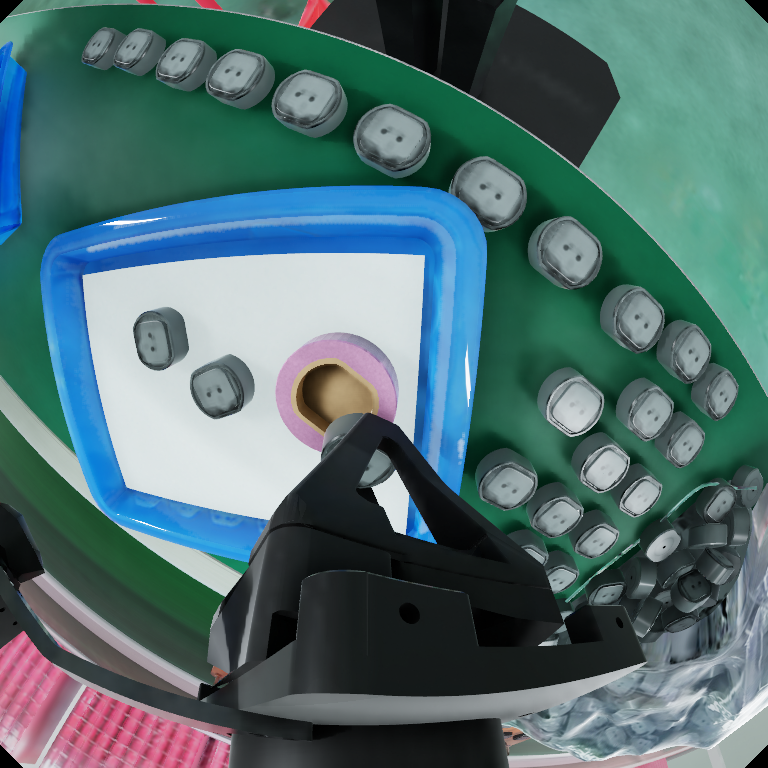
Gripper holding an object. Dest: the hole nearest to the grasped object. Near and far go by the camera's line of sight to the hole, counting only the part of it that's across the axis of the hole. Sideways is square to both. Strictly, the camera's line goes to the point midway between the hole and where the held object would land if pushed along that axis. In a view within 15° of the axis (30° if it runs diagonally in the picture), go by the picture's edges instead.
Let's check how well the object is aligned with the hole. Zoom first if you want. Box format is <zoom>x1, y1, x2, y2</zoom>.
<zoom>270, 350, 470, 550</zoom>
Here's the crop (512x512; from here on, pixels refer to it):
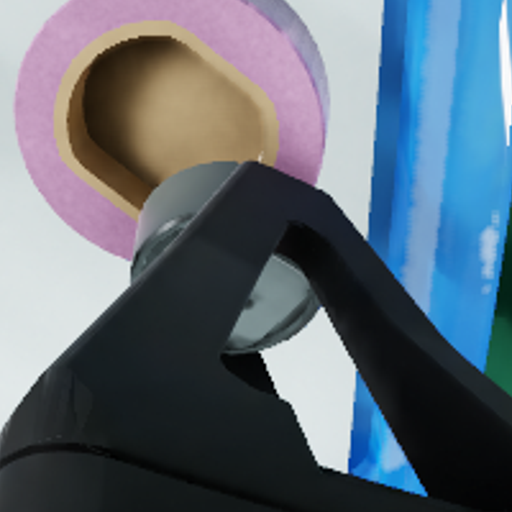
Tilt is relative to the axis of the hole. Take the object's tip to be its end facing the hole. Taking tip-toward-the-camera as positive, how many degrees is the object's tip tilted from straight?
7 degrees
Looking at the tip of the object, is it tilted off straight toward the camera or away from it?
Toward
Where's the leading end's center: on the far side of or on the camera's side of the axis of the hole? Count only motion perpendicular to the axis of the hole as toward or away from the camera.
far side
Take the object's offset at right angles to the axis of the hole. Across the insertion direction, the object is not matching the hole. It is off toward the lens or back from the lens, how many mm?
Back from the lens, 9 mm.
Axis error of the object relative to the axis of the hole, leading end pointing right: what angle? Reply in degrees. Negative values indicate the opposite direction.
-10
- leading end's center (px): (229, 232)
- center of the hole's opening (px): (163, 132)
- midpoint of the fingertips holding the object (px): (239, 243)
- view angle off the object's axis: 39 deg
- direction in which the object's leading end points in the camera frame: [-0.03, -0.50, 0.86]
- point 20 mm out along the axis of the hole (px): (130, 190)
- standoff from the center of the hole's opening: 4 mm
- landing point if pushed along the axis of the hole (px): (233, 219)
